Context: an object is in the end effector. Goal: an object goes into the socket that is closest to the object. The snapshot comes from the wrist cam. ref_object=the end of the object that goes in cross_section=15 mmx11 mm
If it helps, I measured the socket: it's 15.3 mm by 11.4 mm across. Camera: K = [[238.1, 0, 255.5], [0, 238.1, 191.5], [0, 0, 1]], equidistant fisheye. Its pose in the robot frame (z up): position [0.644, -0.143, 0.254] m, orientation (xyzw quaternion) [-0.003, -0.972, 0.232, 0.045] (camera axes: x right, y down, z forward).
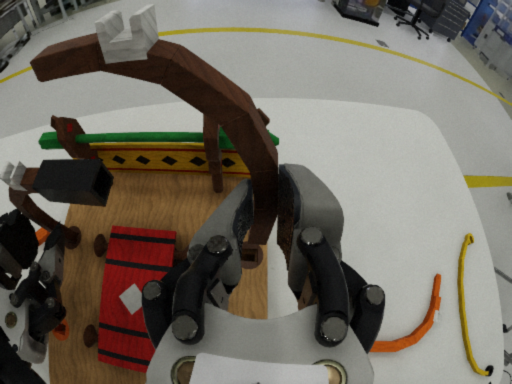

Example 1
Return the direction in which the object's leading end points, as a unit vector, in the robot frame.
[0.00, 0.08, -1.00]
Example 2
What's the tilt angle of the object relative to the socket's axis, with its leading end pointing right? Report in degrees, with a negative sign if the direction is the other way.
0
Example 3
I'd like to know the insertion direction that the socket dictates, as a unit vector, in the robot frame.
[0.00, 0.00, -1.00]
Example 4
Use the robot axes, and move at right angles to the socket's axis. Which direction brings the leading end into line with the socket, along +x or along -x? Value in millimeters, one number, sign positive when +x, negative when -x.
4.9
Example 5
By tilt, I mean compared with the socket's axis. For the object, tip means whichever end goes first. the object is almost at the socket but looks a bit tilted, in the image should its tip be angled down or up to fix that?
its tip should be angled up.
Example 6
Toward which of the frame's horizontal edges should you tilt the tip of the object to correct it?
Toward the top edge
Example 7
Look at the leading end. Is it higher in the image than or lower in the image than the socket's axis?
Higher
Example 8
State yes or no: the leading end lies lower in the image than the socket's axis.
No
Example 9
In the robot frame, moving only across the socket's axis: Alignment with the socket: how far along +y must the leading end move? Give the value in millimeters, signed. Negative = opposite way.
6.4
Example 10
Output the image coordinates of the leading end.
(256, 239)
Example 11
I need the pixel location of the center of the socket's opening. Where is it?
(248, 255)
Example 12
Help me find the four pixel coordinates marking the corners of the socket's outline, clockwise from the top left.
(240, 248), (257, 249), (257, 261), (240, 260)
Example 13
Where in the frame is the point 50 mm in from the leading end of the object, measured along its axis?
(263, 213)
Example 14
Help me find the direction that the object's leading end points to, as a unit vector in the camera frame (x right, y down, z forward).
[-0.09, 0.52, 0.85]
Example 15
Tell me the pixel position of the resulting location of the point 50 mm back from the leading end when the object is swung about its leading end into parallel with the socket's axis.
(263, 219)
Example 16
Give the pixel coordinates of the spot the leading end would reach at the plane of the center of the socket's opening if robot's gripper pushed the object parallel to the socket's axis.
(253, 248)
